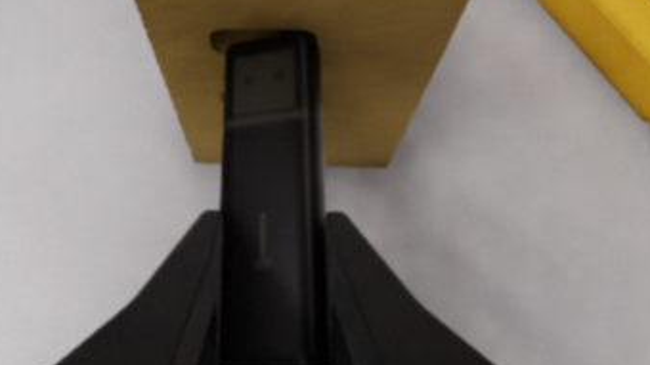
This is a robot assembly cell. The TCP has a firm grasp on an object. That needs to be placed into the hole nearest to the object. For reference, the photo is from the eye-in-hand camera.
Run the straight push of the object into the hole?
Not yet. Twist the object 20.1° clockwise, as seen from its rear end. Shift the object 1.7 mm left. Then slide it straight in.
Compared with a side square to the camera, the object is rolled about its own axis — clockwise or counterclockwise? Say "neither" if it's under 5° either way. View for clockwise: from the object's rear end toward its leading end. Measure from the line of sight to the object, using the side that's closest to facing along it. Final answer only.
Counterclockwise
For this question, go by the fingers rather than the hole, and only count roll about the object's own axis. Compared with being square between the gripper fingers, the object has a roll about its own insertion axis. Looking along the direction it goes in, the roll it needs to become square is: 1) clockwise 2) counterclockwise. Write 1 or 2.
1
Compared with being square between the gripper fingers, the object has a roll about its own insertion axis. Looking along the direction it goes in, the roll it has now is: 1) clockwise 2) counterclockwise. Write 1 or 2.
2
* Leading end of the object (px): (272, 45)
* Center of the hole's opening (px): (263, 43)
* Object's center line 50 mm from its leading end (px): (272, 318)
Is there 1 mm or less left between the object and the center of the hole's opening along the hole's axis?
Yes
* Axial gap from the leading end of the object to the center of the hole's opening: 0.5 mm
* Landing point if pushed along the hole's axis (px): (272, 42)
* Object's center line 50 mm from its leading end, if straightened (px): (264, 318)
